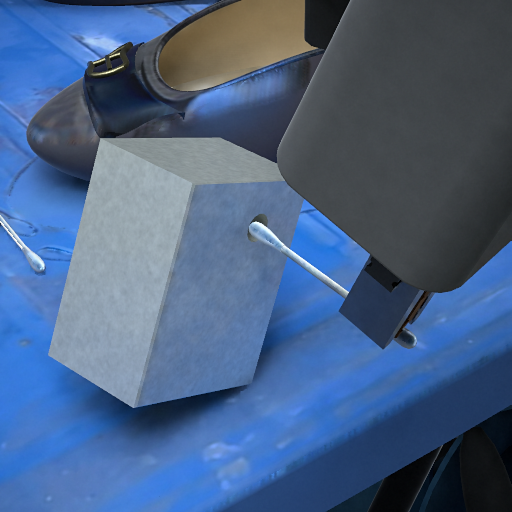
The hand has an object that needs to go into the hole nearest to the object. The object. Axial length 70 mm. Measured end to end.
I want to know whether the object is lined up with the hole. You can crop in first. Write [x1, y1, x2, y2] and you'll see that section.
[190, 160, 350, 320]
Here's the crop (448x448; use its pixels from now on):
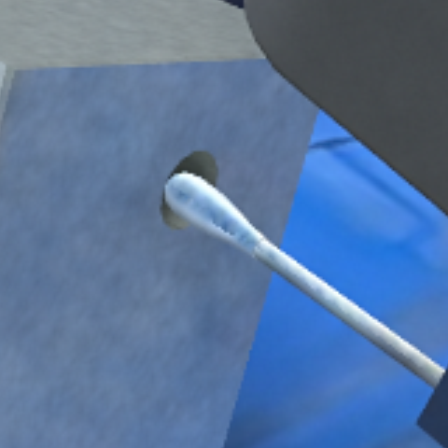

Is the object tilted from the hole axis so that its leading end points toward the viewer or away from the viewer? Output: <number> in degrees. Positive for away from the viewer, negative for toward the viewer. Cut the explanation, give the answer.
8.4

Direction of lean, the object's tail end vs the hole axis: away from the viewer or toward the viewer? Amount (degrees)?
toward, 8.4°

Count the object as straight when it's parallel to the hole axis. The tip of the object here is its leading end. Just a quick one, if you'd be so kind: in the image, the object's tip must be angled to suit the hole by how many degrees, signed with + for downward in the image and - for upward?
+7.1°

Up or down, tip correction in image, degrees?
Down 7.1°

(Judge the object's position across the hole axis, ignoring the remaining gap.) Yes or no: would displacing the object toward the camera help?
No
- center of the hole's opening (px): (189, 190)
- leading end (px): (172, 184)
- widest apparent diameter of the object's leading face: 37 px
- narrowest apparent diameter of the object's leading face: 25 px
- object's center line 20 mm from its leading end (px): (291, 271)
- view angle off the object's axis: 47.4°
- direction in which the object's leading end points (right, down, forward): [-0.60, -0.45, 0.67]
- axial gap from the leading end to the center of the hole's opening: 4.1 mm
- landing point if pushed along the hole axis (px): (143, 170)
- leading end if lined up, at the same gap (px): (218, 204)
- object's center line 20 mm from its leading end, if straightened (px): (319, 257)
